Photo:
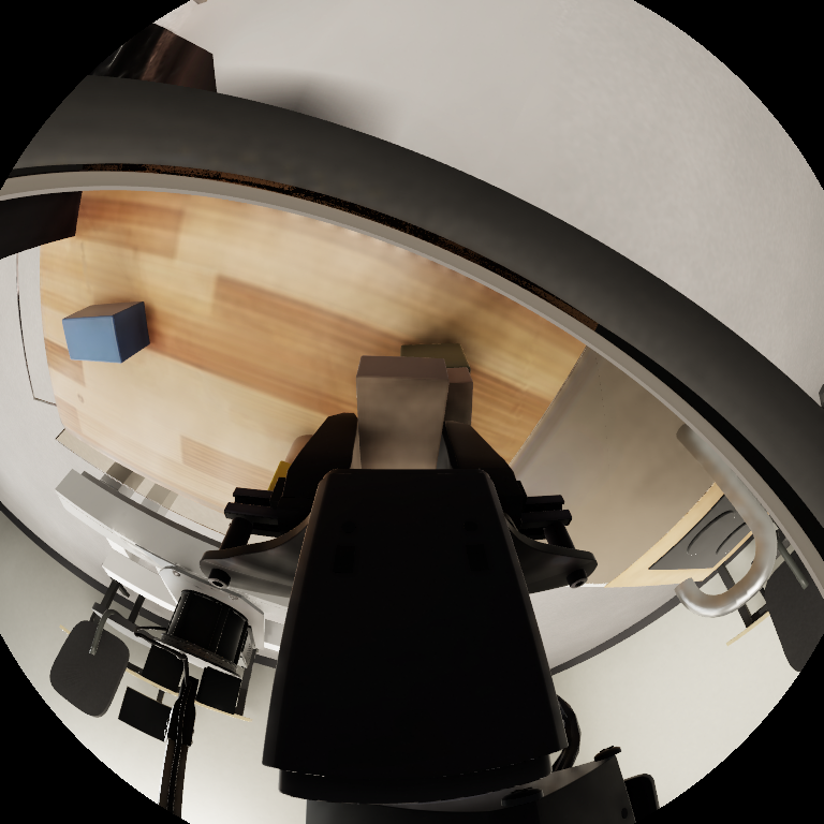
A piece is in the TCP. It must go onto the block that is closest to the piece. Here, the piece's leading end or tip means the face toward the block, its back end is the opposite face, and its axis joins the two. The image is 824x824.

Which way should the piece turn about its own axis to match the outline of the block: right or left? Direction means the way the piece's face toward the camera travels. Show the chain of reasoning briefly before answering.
Across its leading end, its midline runs from (363, 423) to (435, 425)
Matched to the block, that would run from (363, 426) to (436, 422)
So it's rolled about 6° right
Answer: Left

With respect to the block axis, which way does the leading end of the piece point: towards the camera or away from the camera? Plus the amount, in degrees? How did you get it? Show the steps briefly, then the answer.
If it were straight, the piece would be seen about 34° from end-on
It's seen about 39° from end-on
Its back end leans 39 - 34 = 5° away from the camera, so its leading end points towards the camera
Answer: 5° towards

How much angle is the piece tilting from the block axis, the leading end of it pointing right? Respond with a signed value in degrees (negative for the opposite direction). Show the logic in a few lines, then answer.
Leading end at (399, 424)
10 mm back along its center line: (399, 441)
If it were straight, that would be at (399, 440)
The difference has a component of 0.2 px right
At about 2.74 px/mm, that's 0.2 / 2.74 = 0.1 mm
Its back end leans asin(0.1 / 10) = 1° that way, so its leading end points left
Answer: -1

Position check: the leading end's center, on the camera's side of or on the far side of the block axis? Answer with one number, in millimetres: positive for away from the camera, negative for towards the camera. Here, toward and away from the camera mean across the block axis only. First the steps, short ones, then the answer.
Leading end at (399, 424), block at (436, 416)
Gap along the axis ≈ 3.6 mm
Pushed straight on, it lands at (399, 419)
Its miss has a component of 0.8 px away from the camera
Scale that way ≈ 2.11 px/mm
Offset = 0.8 / 2.11 = 0.4 mm
Answer: 0.4

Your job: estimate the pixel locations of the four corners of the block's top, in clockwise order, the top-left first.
(395, 385), (474, 381), (470, 444), (401, 448)

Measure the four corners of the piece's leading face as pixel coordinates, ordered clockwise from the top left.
(360, 354), (444, 357), (428, 476), (365, 475)

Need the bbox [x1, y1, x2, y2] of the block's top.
[395, 381, 474, 448]

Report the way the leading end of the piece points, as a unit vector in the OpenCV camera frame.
[-0.03, -0.59, 0.80]
